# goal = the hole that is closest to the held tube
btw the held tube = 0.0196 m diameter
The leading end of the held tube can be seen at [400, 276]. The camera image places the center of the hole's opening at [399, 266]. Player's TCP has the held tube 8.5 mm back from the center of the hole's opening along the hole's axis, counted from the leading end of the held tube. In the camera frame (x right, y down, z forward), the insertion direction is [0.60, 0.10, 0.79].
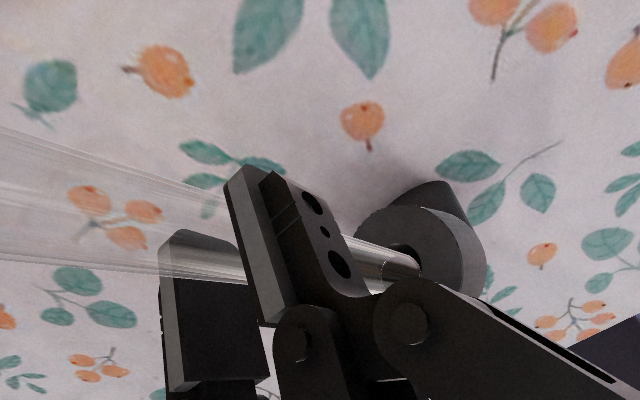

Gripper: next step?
Tilt the held tube's rear end 7.8° toward the bottom of the picture and 2.1° further from the camera, pivoting on its leading end. Move the held tube 4.3 mm toward the top of the picture and 4.0 mm further from the camera. Then push it straight in.
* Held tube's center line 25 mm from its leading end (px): [372, 270]
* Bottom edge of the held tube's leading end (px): [401, 299]
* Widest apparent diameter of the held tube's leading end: 46 px
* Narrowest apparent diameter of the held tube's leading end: 42 px
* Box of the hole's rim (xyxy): [378, 242, 421, 290]
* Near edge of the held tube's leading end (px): [421, 274]
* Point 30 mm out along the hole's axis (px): [365, 269]
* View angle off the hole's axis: 26.0°
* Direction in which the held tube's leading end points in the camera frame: [0.58, 0.24, 0.78]
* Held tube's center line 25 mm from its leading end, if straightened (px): [371, 279]
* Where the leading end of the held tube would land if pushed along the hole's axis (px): [408, 275]
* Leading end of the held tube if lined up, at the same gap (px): [390, 267]
